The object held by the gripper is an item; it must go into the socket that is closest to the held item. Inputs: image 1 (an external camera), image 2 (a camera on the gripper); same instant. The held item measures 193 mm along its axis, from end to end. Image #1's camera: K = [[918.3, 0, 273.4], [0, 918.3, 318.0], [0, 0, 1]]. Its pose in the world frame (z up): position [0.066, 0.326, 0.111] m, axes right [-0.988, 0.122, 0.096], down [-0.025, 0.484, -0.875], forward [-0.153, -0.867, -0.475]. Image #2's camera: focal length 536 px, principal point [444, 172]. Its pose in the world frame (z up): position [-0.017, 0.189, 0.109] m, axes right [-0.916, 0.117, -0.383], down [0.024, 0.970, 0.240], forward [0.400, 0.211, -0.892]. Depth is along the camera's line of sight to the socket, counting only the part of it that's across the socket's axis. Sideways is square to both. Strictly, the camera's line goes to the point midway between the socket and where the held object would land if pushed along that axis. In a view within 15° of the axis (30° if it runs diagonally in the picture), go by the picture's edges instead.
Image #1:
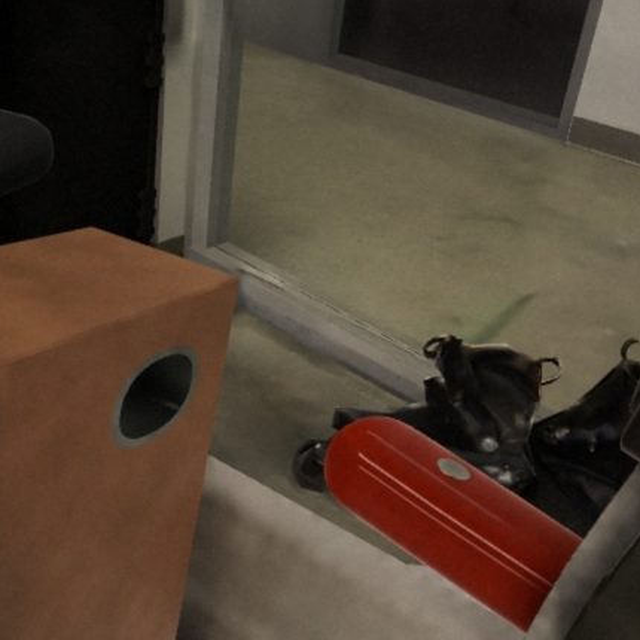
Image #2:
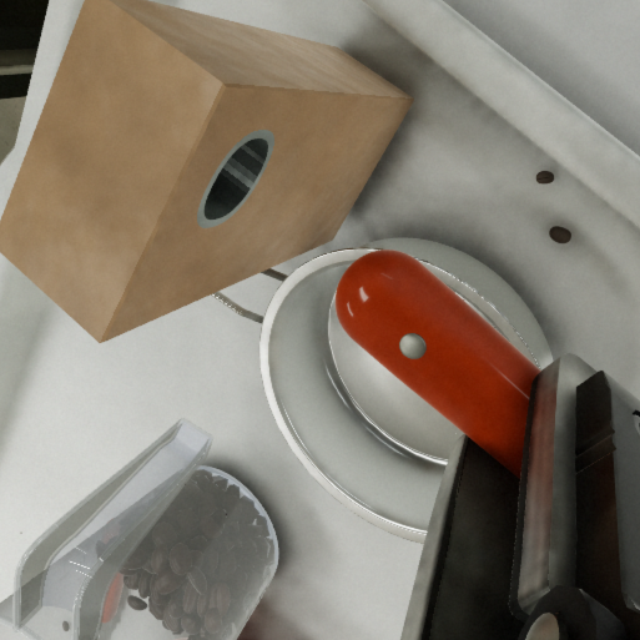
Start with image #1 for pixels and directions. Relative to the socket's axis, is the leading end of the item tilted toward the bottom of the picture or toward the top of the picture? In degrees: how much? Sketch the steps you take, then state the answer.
Leading end at [338, 438]
30 mm back along its center line: [524, 564]
If it were straight, that would be at [546, 522]
The difference has a component of 46.7 px toward the bottom of the picture
At about 7.92 px/mm, that's 46.7 / 7.92 = 5.9 mm
Its tail end leans asin(5.9 / 30) = 11° that way, so its leading end points toward the top of the picture
Answer: Up, 11°

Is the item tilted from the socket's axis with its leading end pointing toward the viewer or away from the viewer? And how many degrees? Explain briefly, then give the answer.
If it were straight, the item would be seen about 73° from end-on
It's seen about 70° from end-on
Its tail end leans 73 - 70 = 3° toward the viewer, so its leading end points away from the viewer
Answer: Away, 3°

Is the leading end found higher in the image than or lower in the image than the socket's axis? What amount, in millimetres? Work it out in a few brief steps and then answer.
Leading end at [338, 438], socket at [157, 395]
Gap along the axis ≈ 29.3 mm
Pushed straight in, it lands at [168, 370]
Its miss has a component of 27.6 px toward the top of the picture
Scale that way ≈ 6.55 px/mm
Offset = 27.6 / 6.55 = 4.2 mm
Answer: Higher, 4.2 mm
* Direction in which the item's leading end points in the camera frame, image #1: [-0.75, -0.47, 0.46]
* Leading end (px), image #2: [348, 267]
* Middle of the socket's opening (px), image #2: [236, 179]
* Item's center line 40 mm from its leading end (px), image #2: [521, 418]
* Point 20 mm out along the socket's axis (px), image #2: [315, 240]
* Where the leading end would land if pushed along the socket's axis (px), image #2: [227, 174]

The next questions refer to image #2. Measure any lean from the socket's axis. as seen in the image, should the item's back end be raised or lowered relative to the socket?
it should be raised.
